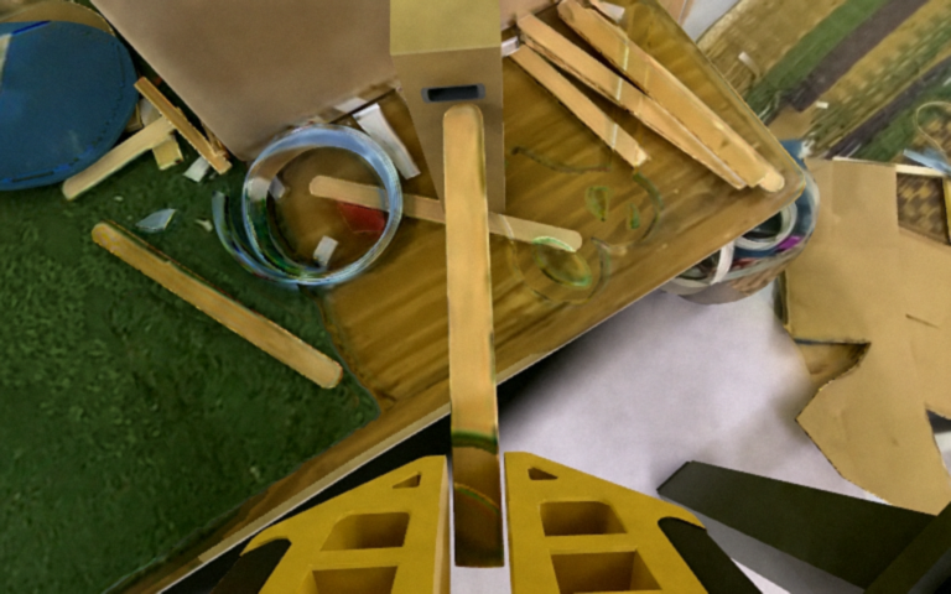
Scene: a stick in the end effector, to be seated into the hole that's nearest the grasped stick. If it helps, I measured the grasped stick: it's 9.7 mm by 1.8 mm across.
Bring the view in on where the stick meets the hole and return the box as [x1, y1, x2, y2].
[360, 30, 570, 240]
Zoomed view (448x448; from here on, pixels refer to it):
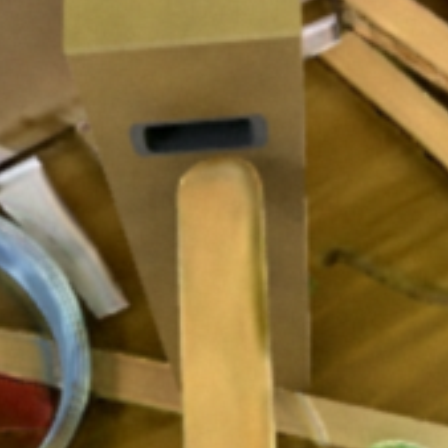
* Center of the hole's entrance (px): (199, 136)
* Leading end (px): (218, 158)
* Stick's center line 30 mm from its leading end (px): (227, 404)
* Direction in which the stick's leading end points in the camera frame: [-0.04, -0.97, 0.23]
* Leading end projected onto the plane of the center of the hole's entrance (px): (217, 132)
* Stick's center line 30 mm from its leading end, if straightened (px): (226, 403)
